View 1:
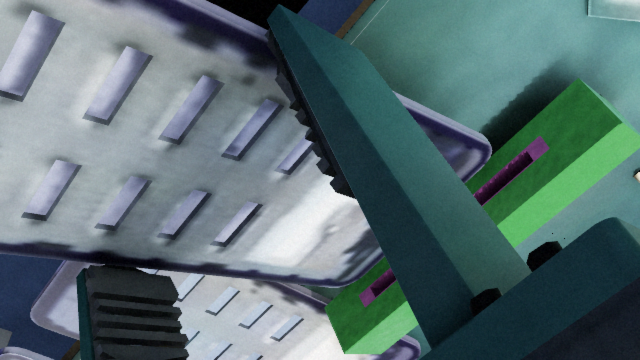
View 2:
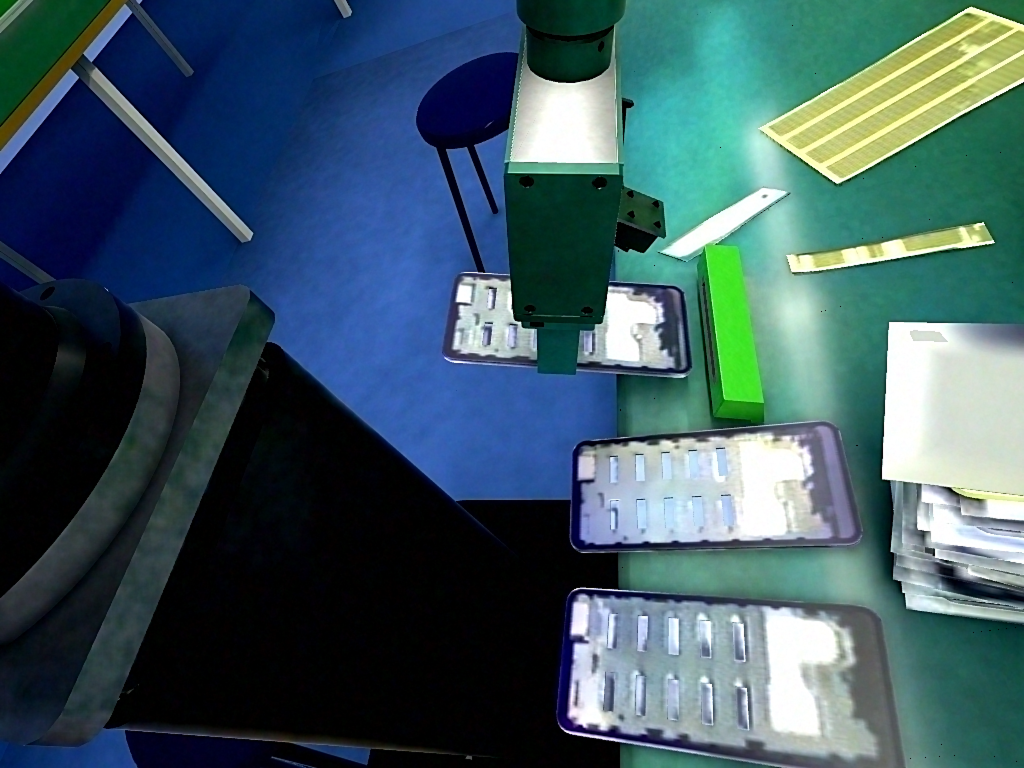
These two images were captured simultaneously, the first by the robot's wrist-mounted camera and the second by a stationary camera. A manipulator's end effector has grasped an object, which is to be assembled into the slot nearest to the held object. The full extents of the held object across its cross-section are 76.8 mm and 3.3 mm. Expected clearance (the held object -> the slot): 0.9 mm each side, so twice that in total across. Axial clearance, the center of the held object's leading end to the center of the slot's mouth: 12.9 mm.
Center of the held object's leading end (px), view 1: (417, 221)
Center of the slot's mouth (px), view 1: (444, 229)
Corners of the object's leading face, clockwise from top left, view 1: (353, 274), (486, 152), (491, 159), (357, 282)
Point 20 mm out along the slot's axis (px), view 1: (411, 220)
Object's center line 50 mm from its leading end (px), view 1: (314, 195)
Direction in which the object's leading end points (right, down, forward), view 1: [0.70, 0.20, 0.69]
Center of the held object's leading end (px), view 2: (688, 329)
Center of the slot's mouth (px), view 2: (708, 327)
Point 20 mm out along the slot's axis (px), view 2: (678, 325)
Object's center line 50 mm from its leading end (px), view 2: (614, 325)
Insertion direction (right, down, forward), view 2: [1.00, 0.08, -0.03]
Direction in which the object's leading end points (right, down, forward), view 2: [1.00, 0.07, -0.03]
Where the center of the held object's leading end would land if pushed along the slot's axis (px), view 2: (707, 331)
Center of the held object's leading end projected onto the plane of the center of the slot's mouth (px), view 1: (438, 227)
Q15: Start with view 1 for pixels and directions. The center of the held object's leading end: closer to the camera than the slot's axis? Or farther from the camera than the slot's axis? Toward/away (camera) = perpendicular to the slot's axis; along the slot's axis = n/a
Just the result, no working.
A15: Farther
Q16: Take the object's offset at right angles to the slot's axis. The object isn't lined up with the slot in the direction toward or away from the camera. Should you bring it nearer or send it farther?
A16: Nearer
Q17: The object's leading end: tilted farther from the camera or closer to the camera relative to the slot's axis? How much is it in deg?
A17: 0 degrees
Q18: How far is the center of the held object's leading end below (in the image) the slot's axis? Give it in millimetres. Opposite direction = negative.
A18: -0.1
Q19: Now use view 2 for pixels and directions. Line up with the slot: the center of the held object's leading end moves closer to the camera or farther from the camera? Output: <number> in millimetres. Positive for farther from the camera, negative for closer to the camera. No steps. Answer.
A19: -0.7
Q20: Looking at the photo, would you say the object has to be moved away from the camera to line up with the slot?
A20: No
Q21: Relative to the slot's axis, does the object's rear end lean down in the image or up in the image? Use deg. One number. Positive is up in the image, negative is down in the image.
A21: 0
